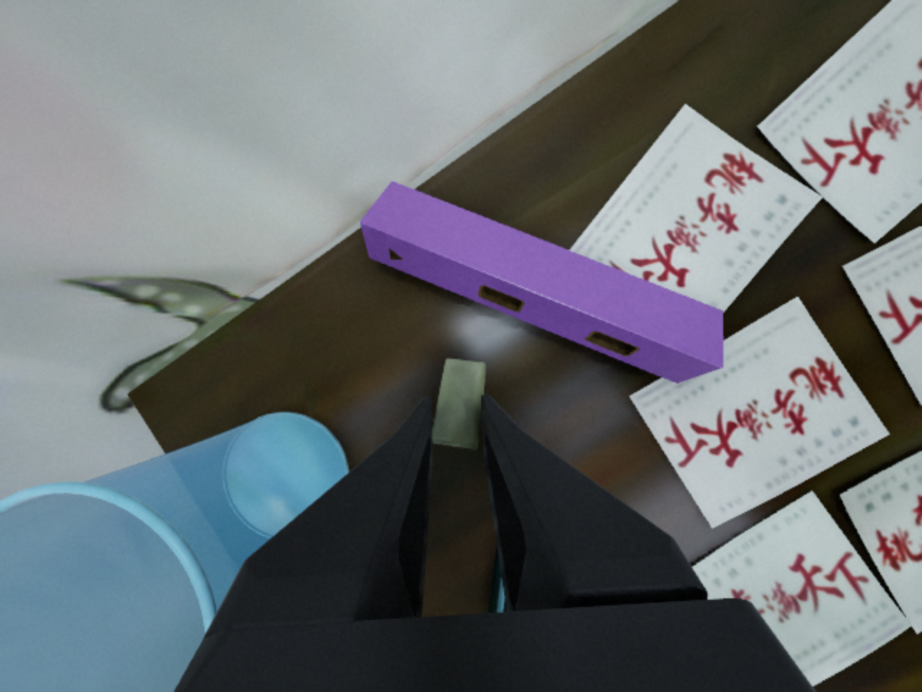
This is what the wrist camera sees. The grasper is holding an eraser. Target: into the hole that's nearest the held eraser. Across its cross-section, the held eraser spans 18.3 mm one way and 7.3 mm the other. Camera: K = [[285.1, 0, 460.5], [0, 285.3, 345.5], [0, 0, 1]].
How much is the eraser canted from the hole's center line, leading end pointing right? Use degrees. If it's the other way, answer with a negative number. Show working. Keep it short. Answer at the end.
Leading end at (466, 363)
30 mm back along its center line: (456, 429)
If it were straight, that would be at (439, 426)
The difference has a component of 16.8 px right
At about 2.49 px/mm, that's 16.8 / 2.49 = 6.7 mm
Its back end leans asin(6.7 / 30) = 13° that way, so its leading end points left
=> -13
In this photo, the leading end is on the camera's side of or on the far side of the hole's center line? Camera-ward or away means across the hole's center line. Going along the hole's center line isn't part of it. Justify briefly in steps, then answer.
Leading end at (466, 363), hole at (500, 299)
Gap along the axis ≈ 36.6 mm
Pushed straight in, it lands at (492, 300)
Its miss has a component of 4.9 px away from the camera
Scale that way ≈ 1.19 px/mm
Offset = 4.9 / 1.19 = 4.1 mm
=> far side
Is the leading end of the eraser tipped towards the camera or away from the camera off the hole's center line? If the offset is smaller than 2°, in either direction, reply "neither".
away
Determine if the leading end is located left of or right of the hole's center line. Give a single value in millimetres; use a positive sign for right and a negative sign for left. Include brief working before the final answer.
Leading end at (466, 363), hole at (500, 299)
Gap along the axis ≈ 36.6 mm
Pushed straight in, it lands at (492, 300)
Its miss has a component of 6.8 px left
Scale that way ≈ 2.01 px/mm
Offset = 6.8 / 2.01 = 3.4 mm
=> -3.4
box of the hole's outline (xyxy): [479, 285, 522, 311]
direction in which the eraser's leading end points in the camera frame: [0.14, -0.85, 0.51]
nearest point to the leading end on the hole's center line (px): (474, 362)
